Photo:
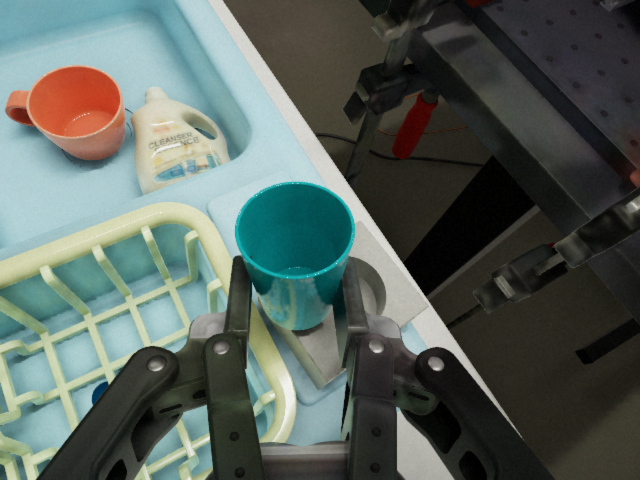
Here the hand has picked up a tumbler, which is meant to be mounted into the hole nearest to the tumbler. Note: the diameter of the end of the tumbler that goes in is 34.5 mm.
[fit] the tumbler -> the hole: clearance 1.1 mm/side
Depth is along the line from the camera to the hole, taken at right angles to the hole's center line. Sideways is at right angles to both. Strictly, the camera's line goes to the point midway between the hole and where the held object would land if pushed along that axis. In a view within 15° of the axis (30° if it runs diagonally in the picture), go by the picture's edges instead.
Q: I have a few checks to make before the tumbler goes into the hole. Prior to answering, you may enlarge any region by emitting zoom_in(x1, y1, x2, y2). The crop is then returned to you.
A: zoom_in(80, 140, 410, 470)
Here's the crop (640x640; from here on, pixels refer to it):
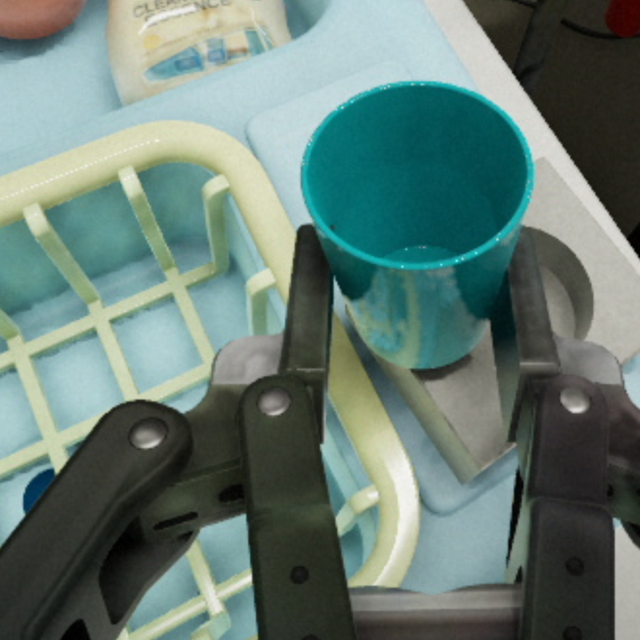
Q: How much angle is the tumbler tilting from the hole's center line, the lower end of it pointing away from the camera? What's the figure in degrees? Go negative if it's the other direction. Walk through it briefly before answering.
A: Lower end at [422, 306]
50 mm back along its center line: [417, 177]
If it were straight, that would be at [448, 221]
The difference has a component of 29.7 px further from the camera
At about 5.2 px/mm, that's 29.7 / 5.2 = 5.7 mm
Its upper end leans asin(5.7 / 50) = 7° that way, so its lower end points nearer to the camera
Answer: -7
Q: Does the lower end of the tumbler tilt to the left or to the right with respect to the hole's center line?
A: right
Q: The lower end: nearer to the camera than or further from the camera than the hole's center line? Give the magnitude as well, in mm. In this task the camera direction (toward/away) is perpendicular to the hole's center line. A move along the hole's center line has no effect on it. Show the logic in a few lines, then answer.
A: Lower end at [422, 306], hole at [518, 296]
Gap along the axis ≈ 5.1 mm
Pushed straight in, it lands at [420, 313]
Its miss has a component of 56.1 px nearer to the camera
Scale that way ≈ 4.09 px/mm
Offset = 56.1 / 4.09 = 13.7 mm
Answer: nearer, 13.7 mm
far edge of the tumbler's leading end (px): [450, 252]
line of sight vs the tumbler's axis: 27°
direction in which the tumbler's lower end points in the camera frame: [-0.02, 0.56, 0.83]
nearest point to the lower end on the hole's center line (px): [522, 290]
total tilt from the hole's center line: 12°
